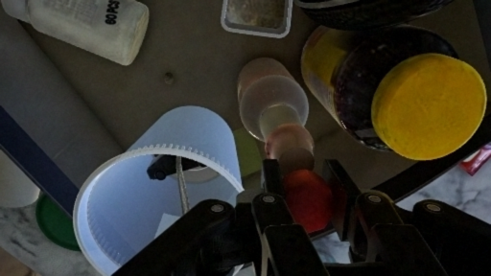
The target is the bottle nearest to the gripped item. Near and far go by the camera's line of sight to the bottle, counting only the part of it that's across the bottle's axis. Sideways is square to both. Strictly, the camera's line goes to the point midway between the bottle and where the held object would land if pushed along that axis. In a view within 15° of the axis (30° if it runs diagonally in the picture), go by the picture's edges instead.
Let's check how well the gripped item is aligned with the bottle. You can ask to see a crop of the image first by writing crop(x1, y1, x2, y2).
crop(240, 130, 360, 250)
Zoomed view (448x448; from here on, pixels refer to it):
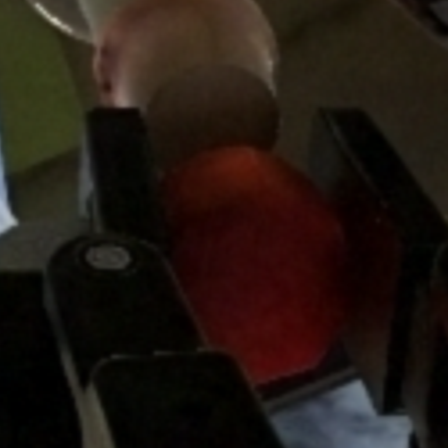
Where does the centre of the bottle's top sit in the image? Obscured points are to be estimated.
[211, 126]
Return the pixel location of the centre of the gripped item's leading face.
[229, 237]
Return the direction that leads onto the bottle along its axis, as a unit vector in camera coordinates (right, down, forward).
[-0.04, -0.37, 0.93]
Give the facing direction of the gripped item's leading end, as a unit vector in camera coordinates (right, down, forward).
[-0.03, -0.29, 0.96]
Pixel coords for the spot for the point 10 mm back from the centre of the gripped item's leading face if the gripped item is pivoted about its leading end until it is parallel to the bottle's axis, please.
[245, 281]
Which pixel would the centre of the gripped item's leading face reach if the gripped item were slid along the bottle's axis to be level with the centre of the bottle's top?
[214, 196]
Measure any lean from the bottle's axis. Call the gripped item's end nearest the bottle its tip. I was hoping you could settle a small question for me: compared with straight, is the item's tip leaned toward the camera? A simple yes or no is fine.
No
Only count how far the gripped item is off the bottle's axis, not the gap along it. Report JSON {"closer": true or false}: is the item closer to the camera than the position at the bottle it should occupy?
{"closer": false}
